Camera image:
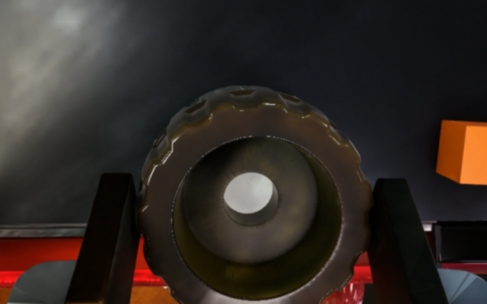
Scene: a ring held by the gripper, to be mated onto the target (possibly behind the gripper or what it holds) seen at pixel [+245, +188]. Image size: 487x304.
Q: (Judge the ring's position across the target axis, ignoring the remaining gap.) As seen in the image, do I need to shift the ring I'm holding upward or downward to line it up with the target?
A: downward
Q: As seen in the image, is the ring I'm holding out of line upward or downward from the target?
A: upward
